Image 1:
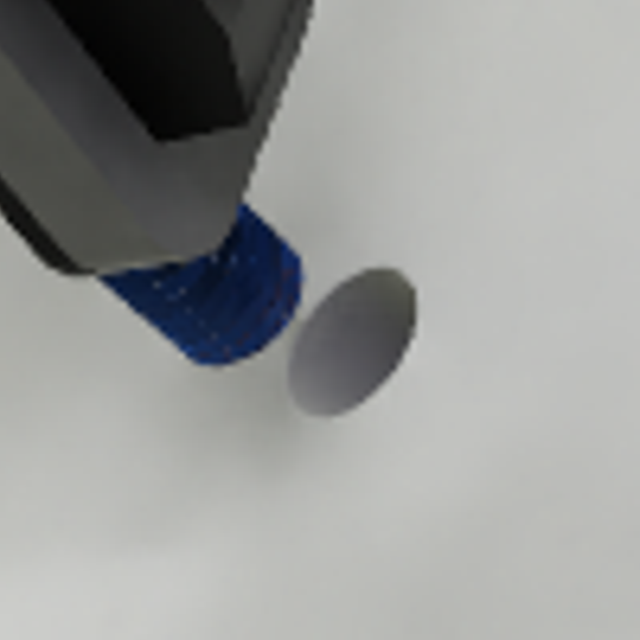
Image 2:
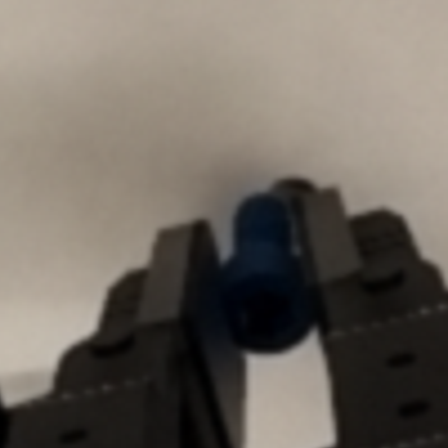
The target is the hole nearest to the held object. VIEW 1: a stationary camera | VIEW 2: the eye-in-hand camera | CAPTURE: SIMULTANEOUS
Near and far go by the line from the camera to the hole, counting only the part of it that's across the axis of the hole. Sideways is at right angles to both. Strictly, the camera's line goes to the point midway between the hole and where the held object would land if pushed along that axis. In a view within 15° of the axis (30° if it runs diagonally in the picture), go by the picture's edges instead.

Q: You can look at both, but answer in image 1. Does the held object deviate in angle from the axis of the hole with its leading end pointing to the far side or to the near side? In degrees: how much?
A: Far side, 5.8°

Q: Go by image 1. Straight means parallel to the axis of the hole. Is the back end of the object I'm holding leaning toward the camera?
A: Yes.

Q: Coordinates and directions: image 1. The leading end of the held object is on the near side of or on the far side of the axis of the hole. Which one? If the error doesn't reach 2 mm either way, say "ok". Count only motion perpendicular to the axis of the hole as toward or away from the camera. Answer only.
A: Far side

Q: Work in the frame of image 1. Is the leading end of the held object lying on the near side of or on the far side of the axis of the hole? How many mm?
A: Far side, 4.0 mm
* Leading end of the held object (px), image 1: [244, 306]
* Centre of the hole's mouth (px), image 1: [349, 341]
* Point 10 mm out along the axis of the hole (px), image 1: [225, 255]
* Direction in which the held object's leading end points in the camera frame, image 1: [0.67, 0.40, 0.63]
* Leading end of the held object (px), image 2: [262, 218]
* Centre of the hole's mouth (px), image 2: [293, 205]
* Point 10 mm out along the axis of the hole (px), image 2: [288, 238]
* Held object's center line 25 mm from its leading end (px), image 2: [267, 305]
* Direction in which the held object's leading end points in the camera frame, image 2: [-0.01, -0.26, 0.96]
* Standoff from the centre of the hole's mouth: 4.3 mm
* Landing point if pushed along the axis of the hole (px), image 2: [265, 204]
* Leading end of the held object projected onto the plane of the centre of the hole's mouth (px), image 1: [296, 341]
